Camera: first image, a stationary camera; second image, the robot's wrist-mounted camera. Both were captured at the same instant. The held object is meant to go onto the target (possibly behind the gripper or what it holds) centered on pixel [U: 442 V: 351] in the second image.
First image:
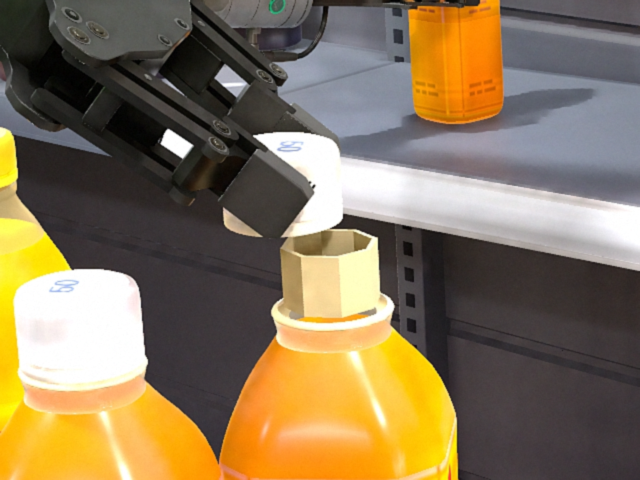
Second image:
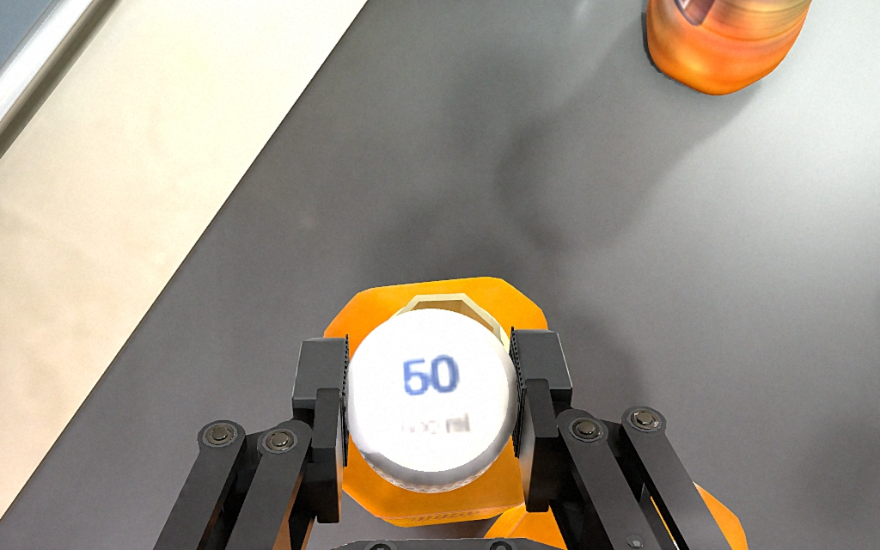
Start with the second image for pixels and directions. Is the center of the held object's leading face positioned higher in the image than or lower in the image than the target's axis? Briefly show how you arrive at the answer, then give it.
Lower end at (430, 409), target at (442, 351)
Gap along the axis ≈ 5.6 mm
Pushed straight on, it lands at (430, 413)
Its miss has a component of 62.7 px down in the image
Scale that way ≈ 4.79 px/mm
Offset = 62.7 / 4.79 = 13.1 mm
Answer: lower
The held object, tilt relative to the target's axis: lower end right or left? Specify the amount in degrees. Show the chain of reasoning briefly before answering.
Lower end at (430, 409)
20 mm back along its center line: (431, 393)
If it were straight, that would be at (429, 394)
The difference has a component of 1.5 px right
At about 5.6 px/mm, that's 1.5 / 5.6 = 0.3 mm
Its rear end leans asin(0.3 / 20) = 1° that way, so its lower end points left
Answer: 1° left
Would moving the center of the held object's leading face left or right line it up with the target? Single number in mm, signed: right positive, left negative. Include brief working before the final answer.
Lower end at (430, 409), target at (442, 351)
Gap along the axis ≈ 5.6 mm
Pushed straight on, it lands at (430, 413)
Its miss has a component of 12.2 px left
Scale that way ≈ 4.83 px/mm
Offset = 12.2 / 4.83 = 2.5 mm
Answer: 2.5
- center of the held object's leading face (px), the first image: (283, 219)
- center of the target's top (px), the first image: (329, 243)
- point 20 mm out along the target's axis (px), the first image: (325, 171)
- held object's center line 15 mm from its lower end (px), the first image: (280, 166)
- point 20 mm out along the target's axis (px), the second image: (443, 329)
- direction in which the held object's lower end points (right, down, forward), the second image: [-0.02, 0.29, 0.96]
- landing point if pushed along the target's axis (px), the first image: (284, 239)
